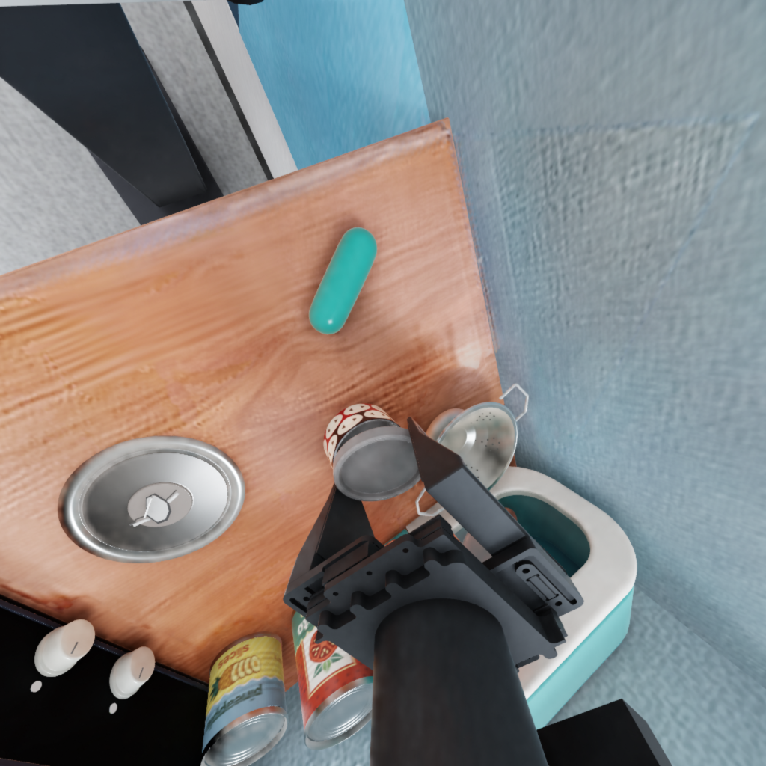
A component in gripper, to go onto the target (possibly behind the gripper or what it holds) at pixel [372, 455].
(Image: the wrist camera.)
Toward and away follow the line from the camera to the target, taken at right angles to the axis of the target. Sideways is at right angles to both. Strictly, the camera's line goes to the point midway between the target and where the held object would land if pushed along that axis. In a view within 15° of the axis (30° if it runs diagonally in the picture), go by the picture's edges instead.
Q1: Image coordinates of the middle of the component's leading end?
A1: [380, 461]
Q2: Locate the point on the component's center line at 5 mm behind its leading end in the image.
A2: [381, 466]
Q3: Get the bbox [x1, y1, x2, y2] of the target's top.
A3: [332, 418, 407, 489]
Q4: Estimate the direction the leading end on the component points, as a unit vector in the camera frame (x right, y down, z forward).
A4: [-0.21, -0.54, 0.81]
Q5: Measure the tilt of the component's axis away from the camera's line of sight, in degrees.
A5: 51
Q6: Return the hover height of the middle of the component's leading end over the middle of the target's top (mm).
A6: 19
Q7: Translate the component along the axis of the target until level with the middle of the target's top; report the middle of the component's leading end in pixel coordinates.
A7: [370, 447]
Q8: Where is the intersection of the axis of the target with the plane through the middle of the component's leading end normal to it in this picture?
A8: [382, 469]
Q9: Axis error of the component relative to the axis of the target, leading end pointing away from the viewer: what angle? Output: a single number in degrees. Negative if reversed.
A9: -7
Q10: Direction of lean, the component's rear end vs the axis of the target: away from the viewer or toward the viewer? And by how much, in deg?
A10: 7 degrees away
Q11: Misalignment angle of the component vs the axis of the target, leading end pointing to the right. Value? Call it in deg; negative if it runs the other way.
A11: +16
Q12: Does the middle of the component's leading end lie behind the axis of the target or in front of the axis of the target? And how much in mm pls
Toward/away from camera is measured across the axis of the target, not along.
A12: 7 mm in front
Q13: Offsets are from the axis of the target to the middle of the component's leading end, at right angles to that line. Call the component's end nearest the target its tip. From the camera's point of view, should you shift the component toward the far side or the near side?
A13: The far side
